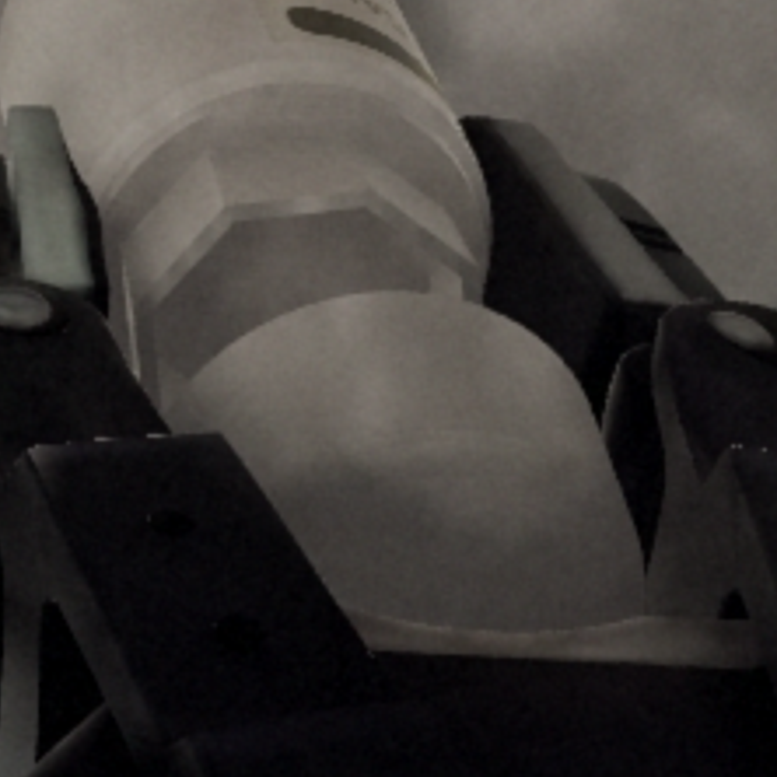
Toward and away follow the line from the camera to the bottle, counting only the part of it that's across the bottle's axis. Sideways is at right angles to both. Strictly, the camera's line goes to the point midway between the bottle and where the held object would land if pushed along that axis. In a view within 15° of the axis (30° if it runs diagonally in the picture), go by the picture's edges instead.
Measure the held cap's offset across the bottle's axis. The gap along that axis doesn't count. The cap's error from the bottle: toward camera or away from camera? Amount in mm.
Away from camera, 6 mm.
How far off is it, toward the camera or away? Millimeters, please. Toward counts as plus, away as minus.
-6 mm
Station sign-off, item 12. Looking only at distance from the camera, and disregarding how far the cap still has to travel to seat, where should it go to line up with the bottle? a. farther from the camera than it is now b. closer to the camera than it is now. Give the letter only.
b
